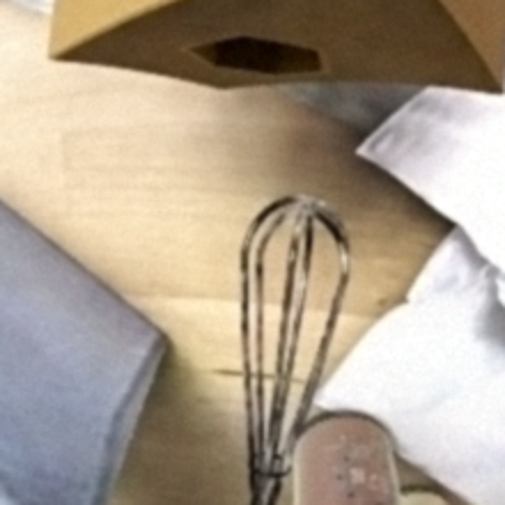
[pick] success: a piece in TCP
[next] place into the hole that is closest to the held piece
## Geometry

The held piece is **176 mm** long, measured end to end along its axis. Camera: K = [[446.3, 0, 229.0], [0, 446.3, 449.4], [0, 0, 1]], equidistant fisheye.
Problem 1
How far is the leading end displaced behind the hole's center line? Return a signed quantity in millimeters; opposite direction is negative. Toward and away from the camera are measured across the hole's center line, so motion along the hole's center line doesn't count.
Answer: -4
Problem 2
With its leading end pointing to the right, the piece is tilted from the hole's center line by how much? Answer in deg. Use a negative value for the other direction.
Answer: 0.1
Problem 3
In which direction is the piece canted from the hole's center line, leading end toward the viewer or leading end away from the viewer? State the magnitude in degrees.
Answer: 3.8° away
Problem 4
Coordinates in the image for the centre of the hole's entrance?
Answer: (259, 57)
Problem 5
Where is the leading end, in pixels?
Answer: (306, 196)
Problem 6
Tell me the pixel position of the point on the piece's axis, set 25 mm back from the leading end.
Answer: (286, 344)
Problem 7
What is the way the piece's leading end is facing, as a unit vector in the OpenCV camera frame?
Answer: [0.10, -0.87, -0.49]
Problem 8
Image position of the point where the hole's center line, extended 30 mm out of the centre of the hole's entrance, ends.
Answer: (242, 224)
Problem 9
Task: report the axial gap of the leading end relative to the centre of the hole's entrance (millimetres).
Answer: 24
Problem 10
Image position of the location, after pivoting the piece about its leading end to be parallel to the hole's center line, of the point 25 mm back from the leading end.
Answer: (286, 341)
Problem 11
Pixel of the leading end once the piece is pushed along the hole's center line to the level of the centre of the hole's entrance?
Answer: (322, 57)
